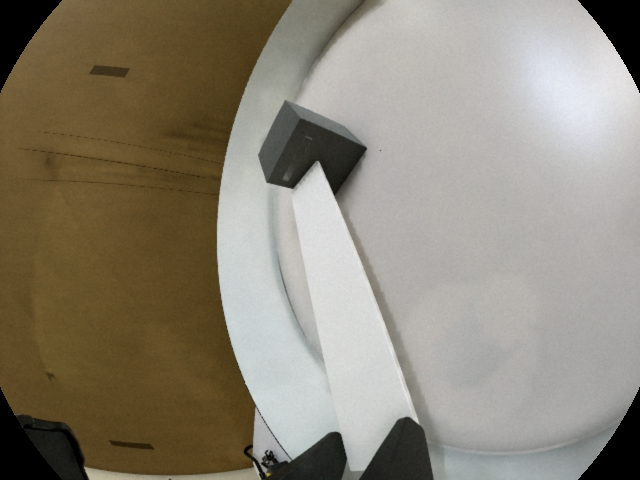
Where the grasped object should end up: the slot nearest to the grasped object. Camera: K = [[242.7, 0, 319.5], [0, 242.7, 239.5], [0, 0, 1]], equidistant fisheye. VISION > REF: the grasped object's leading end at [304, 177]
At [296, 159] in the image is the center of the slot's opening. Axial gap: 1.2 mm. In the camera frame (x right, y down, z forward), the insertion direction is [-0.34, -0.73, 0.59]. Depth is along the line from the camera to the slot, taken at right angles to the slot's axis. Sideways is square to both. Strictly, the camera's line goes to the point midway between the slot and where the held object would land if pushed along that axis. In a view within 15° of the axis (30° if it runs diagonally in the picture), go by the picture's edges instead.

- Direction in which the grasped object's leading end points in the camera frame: [-0.19, -0.69, 0.70]
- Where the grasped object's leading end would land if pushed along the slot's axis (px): [304, 176]
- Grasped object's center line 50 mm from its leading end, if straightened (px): [324, 214]
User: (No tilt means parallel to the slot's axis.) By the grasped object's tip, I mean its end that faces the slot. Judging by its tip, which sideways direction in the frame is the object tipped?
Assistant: Right
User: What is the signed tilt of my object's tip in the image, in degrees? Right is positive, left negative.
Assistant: 6°
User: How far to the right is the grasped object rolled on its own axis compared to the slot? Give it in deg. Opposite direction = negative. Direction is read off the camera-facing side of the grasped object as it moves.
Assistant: 10
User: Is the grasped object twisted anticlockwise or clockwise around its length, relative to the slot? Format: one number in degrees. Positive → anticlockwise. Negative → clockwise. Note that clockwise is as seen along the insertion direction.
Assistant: -10
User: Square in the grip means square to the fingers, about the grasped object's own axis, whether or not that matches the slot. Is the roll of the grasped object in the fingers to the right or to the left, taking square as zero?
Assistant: Right
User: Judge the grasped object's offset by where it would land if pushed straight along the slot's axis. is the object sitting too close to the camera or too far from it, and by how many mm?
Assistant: too far from the camera, 19.6 mm
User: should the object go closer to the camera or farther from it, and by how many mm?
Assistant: closer to the camera, 19.6 mm
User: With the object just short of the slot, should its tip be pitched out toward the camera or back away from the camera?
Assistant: Out toward the camera
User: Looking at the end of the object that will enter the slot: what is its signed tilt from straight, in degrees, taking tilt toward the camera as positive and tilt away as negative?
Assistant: -9°
